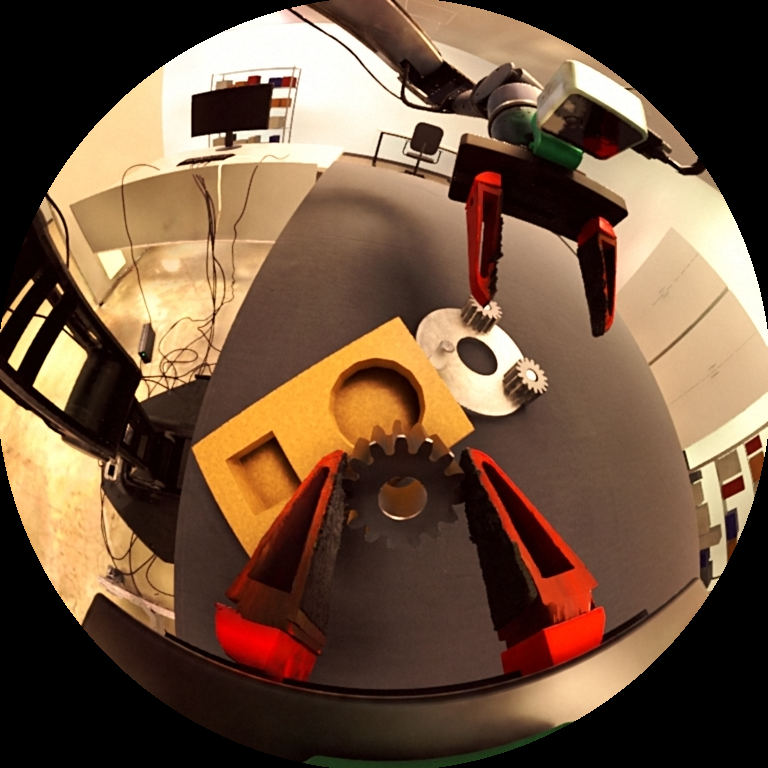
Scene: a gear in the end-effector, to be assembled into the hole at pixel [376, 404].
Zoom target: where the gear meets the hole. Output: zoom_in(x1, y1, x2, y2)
zoom_in(220, 240, 550, 570)
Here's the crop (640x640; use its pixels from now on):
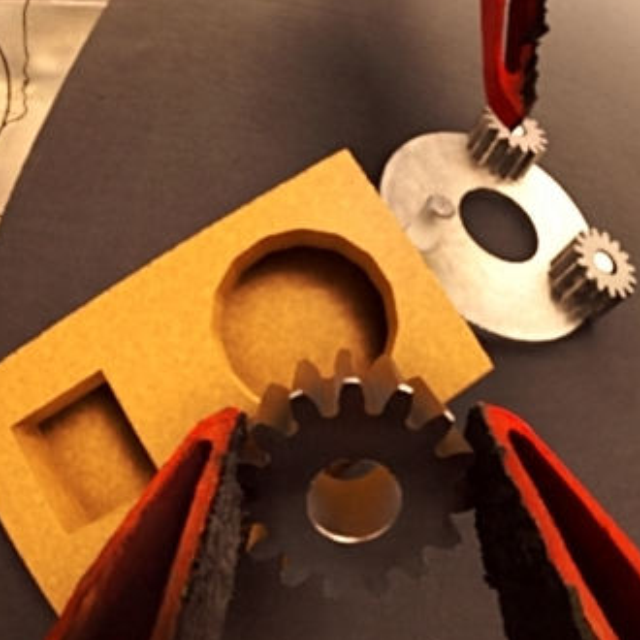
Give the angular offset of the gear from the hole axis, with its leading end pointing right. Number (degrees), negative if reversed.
2
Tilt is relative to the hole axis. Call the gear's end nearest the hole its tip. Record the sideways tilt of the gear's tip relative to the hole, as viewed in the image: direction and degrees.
Right, 2°
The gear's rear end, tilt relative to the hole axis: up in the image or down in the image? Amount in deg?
Down, 15°
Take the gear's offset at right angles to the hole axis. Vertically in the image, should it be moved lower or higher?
Higher
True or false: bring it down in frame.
False
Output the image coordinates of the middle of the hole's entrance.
(304, 319)
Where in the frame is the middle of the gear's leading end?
(347, 447)
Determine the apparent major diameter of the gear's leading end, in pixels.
200 px
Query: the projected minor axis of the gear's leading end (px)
182 px
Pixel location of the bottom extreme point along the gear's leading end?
(345, 533)
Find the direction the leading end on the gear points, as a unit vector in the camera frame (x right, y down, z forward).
[0.01, -0.06, 1.00]
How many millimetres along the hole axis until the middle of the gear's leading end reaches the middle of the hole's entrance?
Unclear when looking along the axis: roughly 5 to 18 mm. A look from the side would help.
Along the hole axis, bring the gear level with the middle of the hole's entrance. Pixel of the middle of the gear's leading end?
(344, 443)
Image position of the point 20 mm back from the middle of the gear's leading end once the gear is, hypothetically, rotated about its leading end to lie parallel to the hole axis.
(356, 460)
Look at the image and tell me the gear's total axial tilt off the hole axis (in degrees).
15°
